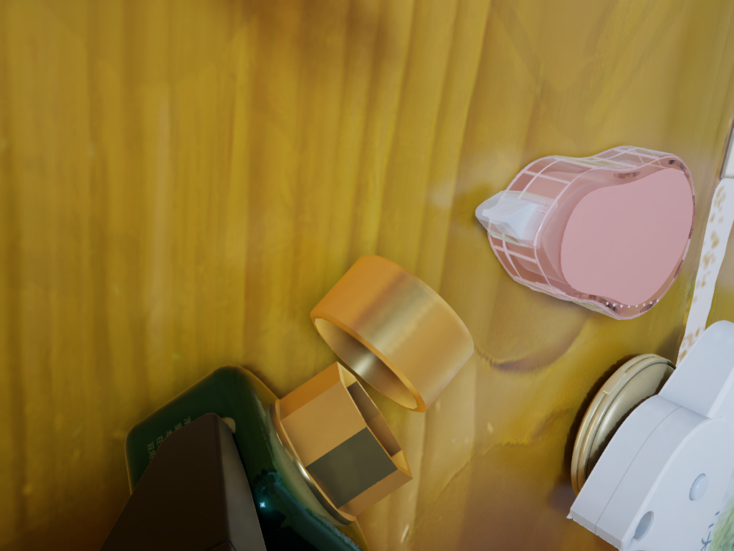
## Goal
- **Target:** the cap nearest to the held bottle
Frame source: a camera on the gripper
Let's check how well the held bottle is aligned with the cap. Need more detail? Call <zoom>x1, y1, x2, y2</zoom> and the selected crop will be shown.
<zoom>180, 121, 610, 551</zoom>
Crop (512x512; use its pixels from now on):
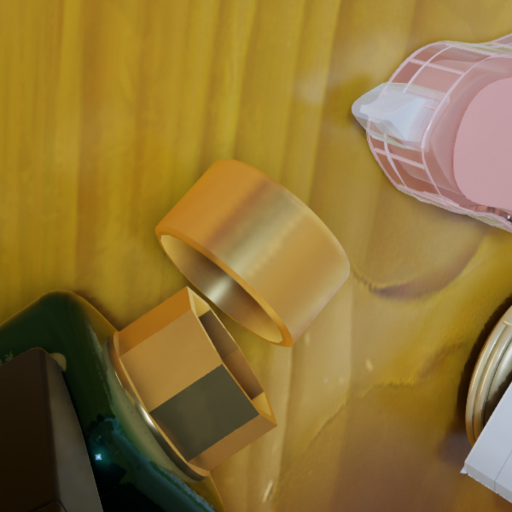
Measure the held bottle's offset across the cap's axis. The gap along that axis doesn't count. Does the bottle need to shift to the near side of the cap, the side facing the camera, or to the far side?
far
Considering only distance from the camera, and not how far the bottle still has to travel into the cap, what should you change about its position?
Move it farther from the camera
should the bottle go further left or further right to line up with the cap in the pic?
further left
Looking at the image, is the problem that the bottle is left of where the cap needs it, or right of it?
It's right of it.
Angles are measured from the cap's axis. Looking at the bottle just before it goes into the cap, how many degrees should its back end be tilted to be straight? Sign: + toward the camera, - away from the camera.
+16°
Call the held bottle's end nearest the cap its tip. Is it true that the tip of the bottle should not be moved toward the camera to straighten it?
Yes
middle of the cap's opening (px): [220, 289]
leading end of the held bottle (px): [233, 353]
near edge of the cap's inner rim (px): [229, 275]
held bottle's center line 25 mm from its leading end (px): [102, 443]
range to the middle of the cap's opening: 15.6 cm
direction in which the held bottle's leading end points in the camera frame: [0.82, -0.57, -0.02]
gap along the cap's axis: 8.1 mm
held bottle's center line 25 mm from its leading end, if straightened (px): [125, 482]
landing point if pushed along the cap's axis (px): [266, 314]
